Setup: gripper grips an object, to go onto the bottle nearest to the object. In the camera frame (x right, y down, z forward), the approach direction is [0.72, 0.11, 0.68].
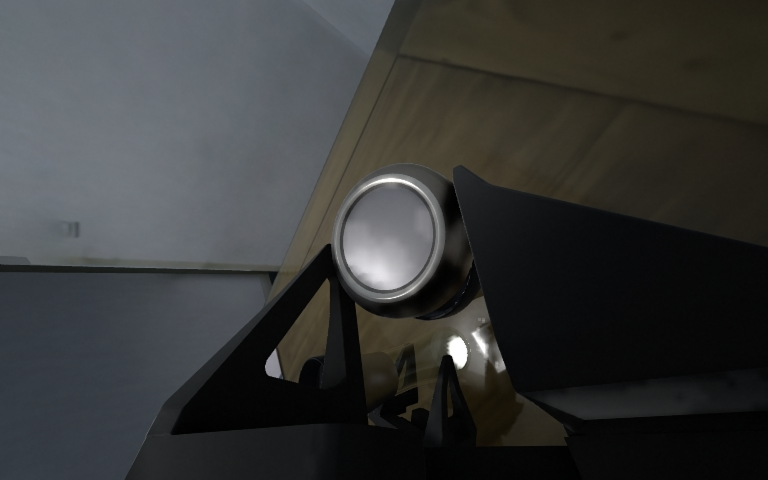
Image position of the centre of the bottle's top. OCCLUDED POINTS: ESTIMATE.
(419, 260)
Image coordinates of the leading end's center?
(397, 240)
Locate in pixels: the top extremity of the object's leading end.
(407, 167)
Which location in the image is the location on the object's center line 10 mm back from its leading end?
(385, 237)
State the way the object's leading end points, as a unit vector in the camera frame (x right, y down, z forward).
[0.52, 0.12, 0.84]
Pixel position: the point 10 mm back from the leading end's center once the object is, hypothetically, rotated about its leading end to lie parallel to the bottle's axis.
(380, 237)
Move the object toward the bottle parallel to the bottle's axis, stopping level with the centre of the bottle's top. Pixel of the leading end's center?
(430, 245)
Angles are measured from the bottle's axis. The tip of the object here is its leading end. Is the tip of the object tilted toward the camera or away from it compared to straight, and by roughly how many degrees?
Away from the camera, 15°
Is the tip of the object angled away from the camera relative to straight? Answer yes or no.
yes
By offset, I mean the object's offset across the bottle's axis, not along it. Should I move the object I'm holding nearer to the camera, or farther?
I should move it farther.
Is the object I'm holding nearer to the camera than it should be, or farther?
It's nearer than it should be.
